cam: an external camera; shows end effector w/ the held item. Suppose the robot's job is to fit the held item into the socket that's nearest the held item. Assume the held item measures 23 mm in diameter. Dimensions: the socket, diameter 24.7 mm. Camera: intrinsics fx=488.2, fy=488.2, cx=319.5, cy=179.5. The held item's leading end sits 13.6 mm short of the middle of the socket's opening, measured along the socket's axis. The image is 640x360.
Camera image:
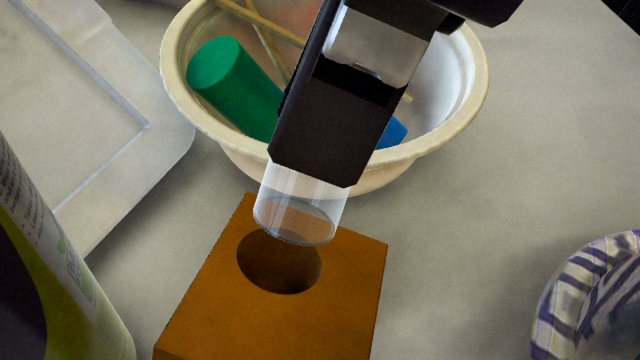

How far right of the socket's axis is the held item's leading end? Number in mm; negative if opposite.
0.3
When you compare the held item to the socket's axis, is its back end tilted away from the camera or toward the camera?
away
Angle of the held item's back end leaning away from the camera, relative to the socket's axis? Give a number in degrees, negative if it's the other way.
11
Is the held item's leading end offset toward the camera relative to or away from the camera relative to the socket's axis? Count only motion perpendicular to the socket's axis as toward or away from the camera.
away
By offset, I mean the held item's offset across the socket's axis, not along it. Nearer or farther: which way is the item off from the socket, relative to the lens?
Farther
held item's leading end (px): (294, 219)
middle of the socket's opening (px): (279, 258)
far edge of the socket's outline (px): (289, 230)
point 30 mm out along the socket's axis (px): (307, 178)
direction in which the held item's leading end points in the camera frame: [-0.29, 0.85, 0.43]
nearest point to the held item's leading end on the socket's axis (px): (291, 225)
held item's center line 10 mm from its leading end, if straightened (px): (304, 192)
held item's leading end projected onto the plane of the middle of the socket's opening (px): (283, 253)
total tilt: 11°
